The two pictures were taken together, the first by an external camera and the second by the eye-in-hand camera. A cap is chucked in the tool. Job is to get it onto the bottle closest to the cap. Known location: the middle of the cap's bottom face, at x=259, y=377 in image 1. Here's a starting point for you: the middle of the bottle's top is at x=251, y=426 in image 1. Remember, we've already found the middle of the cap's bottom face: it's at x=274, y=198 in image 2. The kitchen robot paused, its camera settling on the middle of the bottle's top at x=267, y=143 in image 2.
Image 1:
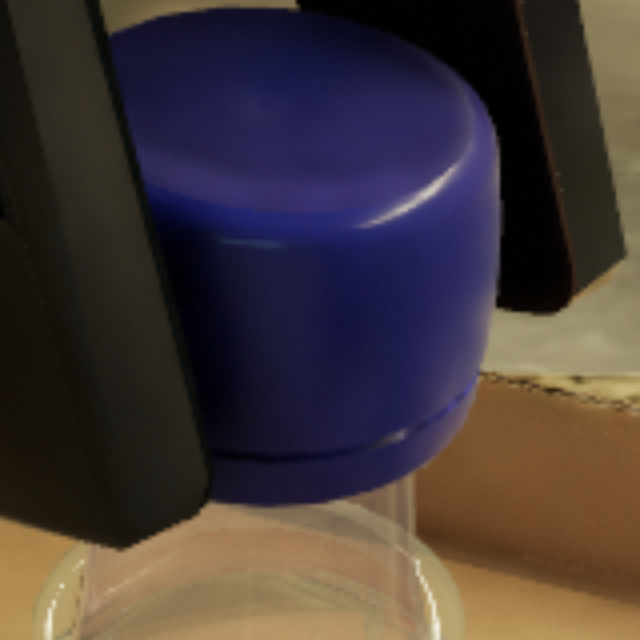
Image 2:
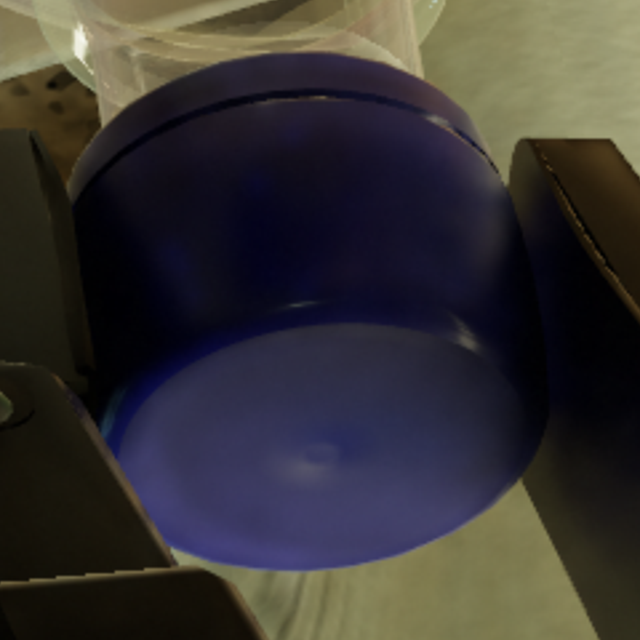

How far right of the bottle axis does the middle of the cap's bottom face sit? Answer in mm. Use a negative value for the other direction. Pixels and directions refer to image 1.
1
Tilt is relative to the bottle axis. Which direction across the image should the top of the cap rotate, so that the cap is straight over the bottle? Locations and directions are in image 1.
Left
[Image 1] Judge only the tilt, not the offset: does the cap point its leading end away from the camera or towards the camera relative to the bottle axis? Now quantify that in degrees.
0°
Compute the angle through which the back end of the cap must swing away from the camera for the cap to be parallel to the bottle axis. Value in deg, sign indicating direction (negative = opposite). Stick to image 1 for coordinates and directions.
0
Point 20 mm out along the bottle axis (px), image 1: x=251, y=184
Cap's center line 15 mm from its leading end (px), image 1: x=270, y=193
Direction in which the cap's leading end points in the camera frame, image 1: [-0.15, 0.78, 0.61]
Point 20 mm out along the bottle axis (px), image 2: x=300, y=360
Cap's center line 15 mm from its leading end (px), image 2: x=305, y=369
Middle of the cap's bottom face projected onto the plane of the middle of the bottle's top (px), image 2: x=267, y=151
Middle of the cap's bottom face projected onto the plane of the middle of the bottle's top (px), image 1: x=259, y=430
